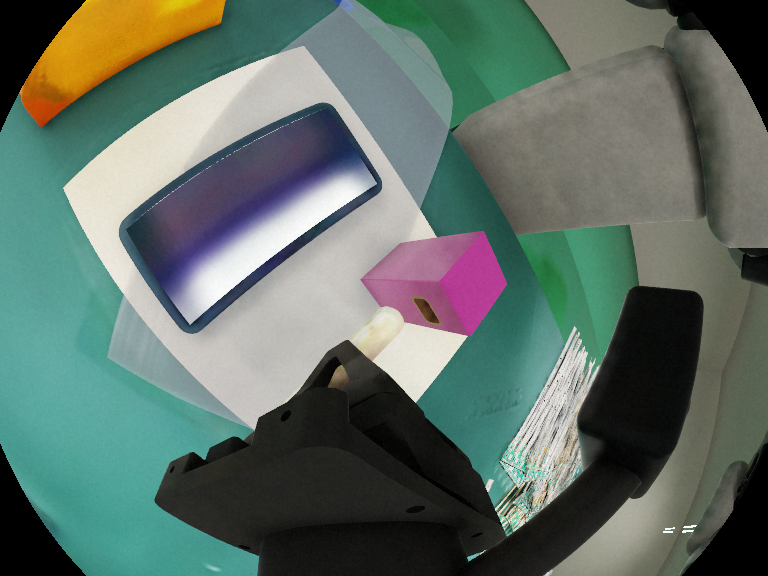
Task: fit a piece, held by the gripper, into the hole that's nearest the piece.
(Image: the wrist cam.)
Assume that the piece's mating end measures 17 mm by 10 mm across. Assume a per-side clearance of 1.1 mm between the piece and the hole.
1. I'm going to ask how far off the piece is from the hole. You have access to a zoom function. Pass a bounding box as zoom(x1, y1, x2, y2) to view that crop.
zoom(340, 230, 500, 390)
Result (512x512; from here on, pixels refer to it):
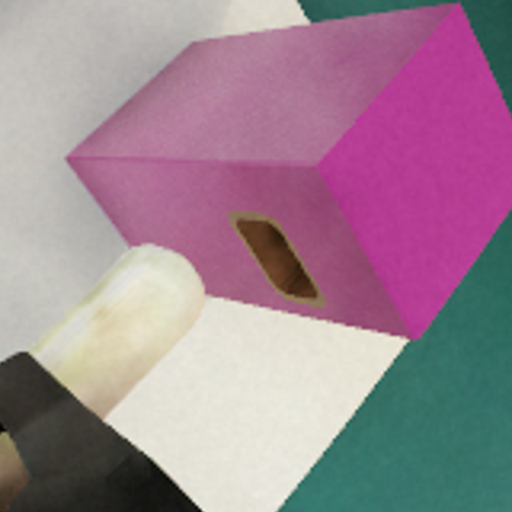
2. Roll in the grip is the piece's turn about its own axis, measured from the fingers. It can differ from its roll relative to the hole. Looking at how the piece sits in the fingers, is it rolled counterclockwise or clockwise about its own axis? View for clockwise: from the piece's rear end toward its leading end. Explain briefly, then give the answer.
Across its leading end, its midline runs from (170, 242) to (198, 286)
Square in the fingers, that would run from (168, 242) to (201, 287)
So it's rolled about 7° clockwise
So: clockwise
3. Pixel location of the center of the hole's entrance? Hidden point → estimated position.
(277, 259)
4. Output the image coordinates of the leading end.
(184, 265)
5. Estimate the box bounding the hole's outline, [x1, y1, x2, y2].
[230, 217, 323, 301]
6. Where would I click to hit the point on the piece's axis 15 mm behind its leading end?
(126, 324)
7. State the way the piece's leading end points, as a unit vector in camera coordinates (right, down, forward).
[0.68, -0.65, 0.32]
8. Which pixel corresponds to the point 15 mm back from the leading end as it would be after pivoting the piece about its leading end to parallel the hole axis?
(128, 324)
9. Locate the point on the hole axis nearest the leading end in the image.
(232, 309)
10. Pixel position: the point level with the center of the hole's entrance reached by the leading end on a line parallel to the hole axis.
(230, 216)
